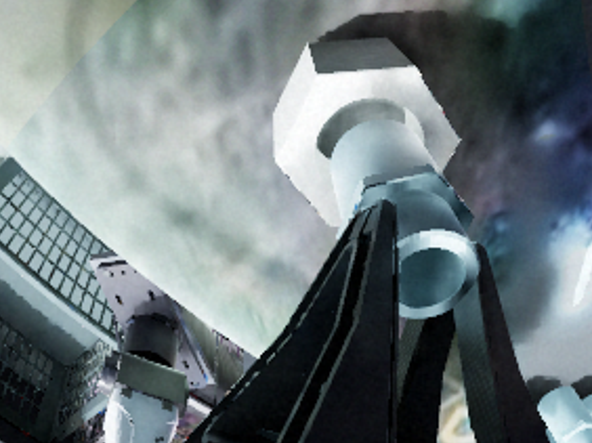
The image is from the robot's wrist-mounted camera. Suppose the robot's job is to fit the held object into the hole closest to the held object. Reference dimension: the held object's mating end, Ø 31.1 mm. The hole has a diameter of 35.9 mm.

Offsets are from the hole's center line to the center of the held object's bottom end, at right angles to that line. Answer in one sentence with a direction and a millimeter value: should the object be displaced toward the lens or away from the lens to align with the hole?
It should be displaced 4.7 mm toward the lens.
